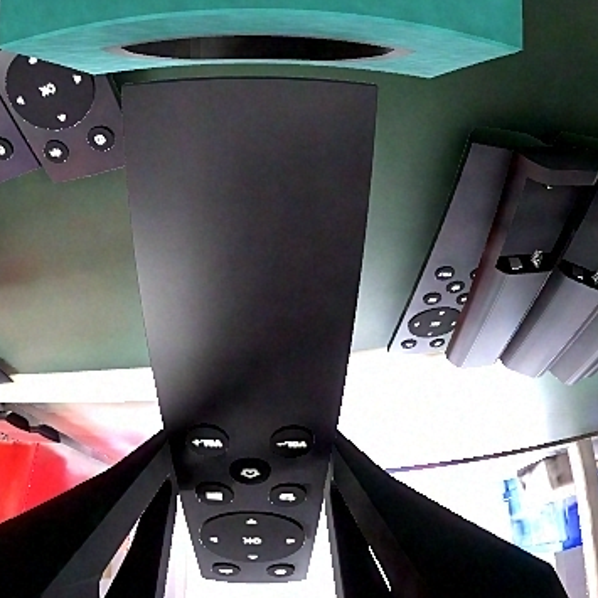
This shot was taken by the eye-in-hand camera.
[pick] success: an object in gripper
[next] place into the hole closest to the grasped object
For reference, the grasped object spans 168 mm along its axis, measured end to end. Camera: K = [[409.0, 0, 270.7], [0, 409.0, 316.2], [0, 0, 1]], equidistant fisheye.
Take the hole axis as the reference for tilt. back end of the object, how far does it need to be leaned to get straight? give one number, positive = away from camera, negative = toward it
-5°
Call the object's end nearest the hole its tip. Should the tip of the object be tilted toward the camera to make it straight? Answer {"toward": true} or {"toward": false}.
{"toward": false}
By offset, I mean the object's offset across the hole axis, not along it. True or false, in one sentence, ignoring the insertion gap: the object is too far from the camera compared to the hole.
False, it is not too far from the camera.
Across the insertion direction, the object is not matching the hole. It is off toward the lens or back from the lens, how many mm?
Toward the lens, 3 mm.
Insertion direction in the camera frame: [0.02, -0.91, -0.42]
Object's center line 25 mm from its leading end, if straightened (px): (248, 214)
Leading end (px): (250, 78)
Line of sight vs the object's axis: 87 degrees
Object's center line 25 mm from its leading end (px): (249, 211)
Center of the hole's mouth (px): (257, 48)
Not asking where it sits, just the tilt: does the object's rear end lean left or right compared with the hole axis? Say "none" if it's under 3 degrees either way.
none
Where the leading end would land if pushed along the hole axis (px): (250, 45)
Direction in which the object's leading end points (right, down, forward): [0.02, -0.87, -0.50]
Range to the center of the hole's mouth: 7.9 cm
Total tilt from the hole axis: 5 degrees
